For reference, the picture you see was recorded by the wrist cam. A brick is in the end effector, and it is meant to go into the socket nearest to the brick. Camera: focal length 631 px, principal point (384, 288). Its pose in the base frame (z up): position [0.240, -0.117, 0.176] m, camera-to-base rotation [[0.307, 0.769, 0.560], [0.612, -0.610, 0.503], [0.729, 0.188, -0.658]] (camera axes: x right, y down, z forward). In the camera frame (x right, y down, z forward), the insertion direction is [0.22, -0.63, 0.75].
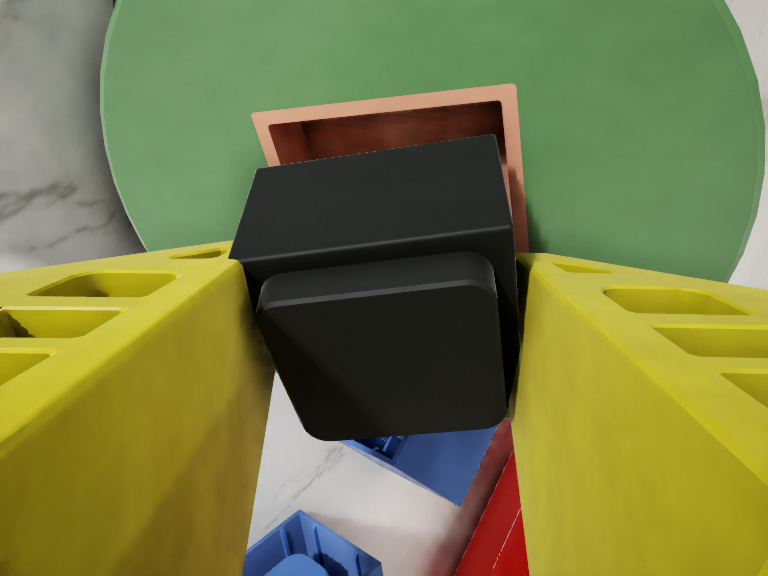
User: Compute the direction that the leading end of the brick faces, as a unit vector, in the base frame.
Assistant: [-0.11, 0.80, -0.59]
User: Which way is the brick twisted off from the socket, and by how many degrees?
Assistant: Clockwise, 1.8°
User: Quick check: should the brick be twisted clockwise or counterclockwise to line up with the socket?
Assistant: counterclockwise
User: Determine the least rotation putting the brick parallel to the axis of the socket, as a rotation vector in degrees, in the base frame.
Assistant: [9, -3, -6]
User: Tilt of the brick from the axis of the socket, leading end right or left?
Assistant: Left
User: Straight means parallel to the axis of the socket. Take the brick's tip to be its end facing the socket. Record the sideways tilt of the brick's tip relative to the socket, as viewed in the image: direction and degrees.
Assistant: Left, 11.4°
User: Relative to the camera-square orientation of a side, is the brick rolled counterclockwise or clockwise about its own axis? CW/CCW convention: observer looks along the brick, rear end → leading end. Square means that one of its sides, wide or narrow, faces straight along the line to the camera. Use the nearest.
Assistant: Counterclockwise
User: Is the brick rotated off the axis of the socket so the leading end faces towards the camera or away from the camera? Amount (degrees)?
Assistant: 0.0 deg
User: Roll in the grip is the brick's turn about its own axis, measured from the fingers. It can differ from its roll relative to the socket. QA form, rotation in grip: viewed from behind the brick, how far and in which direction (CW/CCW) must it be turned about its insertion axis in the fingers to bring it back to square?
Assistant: 9.9° CW
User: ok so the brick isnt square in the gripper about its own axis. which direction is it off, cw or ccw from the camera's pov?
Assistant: ccw
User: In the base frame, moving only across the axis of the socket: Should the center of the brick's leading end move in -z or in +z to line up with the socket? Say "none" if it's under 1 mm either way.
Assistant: none
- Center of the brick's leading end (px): (392, 244)
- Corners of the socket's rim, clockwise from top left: (267, 124), (501, 99), (520, 299), (326, 301)
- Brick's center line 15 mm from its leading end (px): (390, 319)
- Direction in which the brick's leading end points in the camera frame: [0.03, -0.68, 0.73]
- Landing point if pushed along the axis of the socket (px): (402, 217)
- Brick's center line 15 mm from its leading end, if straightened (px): (368, 312)
